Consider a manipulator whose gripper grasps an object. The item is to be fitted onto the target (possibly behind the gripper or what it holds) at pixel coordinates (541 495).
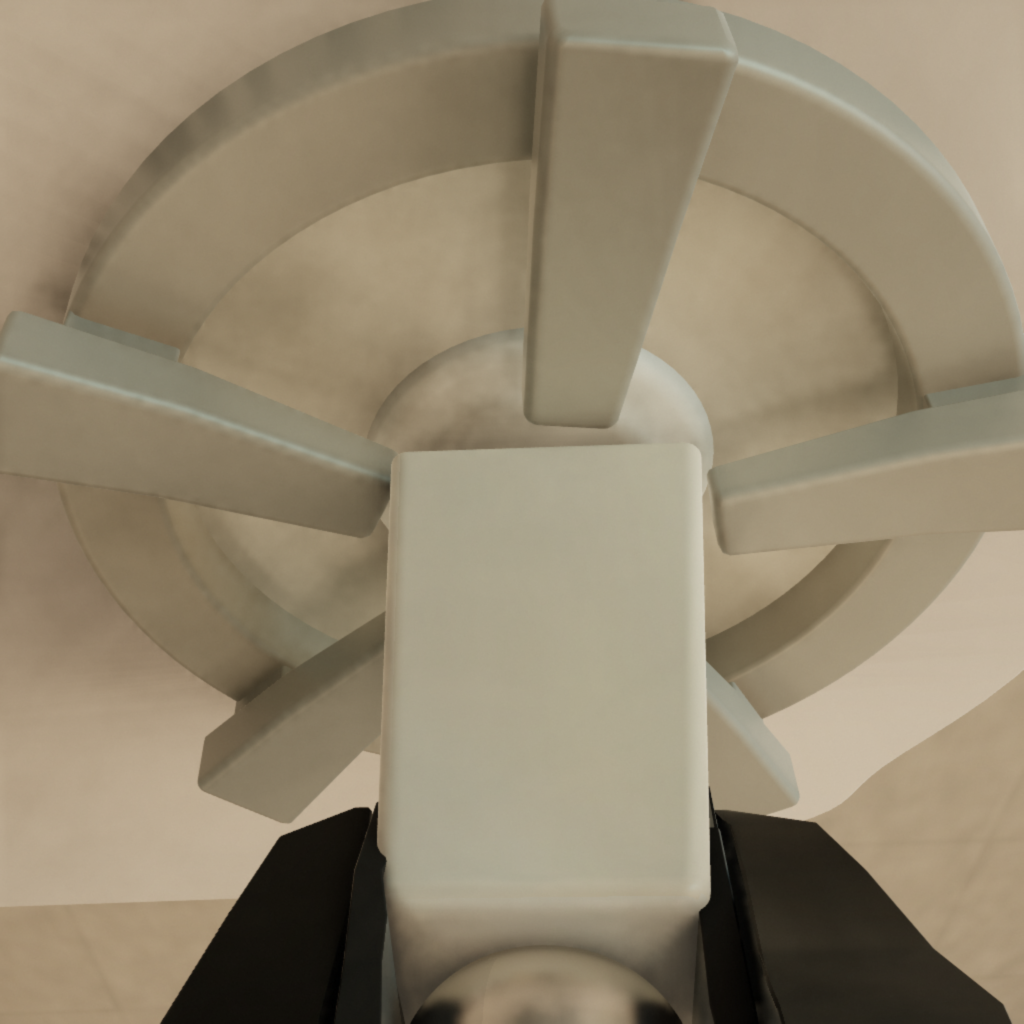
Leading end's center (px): (551, 564)
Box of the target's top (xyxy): [414, 398, 665, 580]
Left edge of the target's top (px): (414, 506)
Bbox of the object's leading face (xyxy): [389, 439, 701, 671]
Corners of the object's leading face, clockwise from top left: (389, 450), (701, 439), (692, 665), (422, 671)
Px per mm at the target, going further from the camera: 5.3
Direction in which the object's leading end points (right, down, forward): [0.03, -0.61, 0.79]
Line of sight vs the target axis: 43.7 degrees
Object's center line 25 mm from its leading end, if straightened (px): (565, 729)
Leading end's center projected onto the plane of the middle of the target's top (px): (543, 471)
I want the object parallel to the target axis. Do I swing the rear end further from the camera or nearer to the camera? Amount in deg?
Further, 7.3 degrees
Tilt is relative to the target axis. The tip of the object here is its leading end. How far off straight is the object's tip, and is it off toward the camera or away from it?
7.3°, away from the camera
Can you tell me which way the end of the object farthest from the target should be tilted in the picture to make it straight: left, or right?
Right
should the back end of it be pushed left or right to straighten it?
right
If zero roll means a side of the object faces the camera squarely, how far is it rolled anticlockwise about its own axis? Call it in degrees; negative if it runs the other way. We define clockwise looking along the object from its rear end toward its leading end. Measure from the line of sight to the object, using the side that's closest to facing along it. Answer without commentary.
2.8
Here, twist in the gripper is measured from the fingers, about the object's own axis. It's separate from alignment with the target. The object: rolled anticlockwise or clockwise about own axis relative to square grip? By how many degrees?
Anticlockwise, 0.8 degrees
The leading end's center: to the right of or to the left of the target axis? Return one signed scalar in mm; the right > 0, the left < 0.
0.5
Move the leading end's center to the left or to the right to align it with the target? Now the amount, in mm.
Left, 0.5 mm
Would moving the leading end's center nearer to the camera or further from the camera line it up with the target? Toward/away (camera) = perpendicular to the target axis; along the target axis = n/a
Further
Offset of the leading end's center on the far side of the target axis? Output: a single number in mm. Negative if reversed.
-4.5
